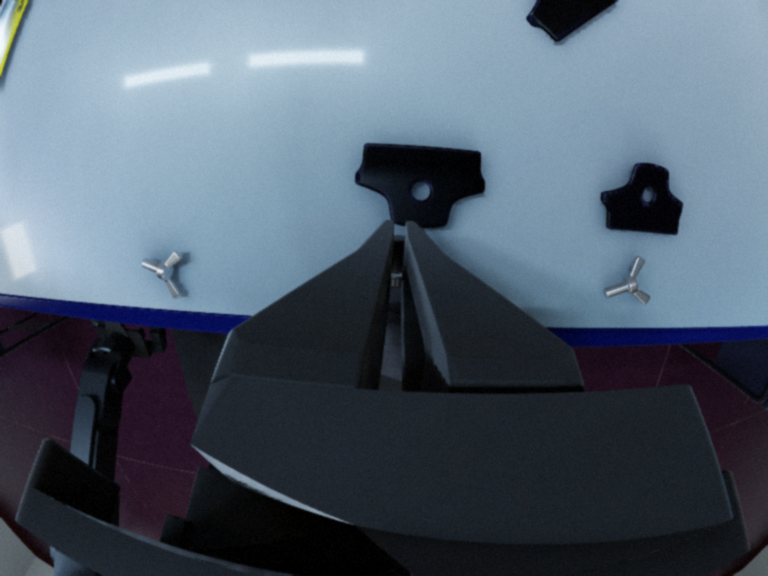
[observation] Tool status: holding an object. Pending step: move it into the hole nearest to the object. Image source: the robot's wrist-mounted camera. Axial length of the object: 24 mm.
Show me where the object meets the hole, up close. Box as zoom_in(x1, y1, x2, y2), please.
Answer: zoom_in(290, 180, 460, 350)
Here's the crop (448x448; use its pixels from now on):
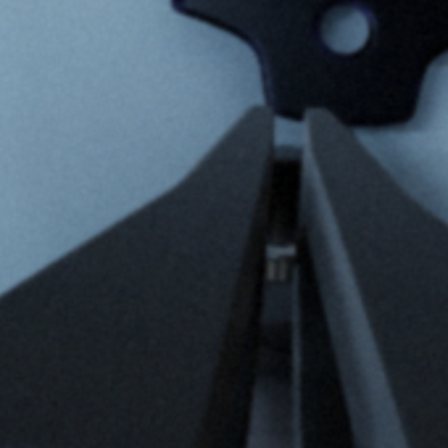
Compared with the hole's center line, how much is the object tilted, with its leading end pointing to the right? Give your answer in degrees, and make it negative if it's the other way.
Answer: 0
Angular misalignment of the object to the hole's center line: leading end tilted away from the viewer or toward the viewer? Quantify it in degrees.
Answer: 3° toward
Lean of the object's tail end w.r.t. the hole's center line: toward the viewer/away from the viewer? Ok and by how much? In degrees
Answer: 3° away
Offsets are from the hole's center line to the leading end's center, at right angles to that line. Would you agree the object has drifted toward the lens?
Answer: No
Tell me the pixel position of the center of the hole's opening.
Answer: [322, 340]
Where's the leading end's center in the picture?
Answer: [274, 315]
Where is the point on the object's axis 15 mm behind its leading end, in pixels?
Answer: [281, 216]
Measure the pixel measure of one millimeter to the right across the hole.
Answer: 7.8
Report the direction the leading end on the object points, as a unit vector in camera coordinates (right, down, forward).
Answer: [-0.04, 0.82, 0.57]
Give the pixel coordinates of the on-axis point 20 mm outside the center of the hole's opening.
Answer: [335, 210]
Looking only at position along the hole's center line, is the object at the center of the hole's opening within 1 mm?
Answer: Yes
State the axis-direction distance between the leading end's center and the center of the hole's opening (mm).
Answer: 0.7
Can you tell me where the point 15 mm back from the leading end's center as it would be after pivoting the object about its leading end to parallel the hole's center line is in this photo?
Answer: [280, 219]
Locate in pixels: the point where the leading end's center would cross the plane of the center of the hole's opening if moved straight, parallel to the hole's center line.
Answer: [274, 319]
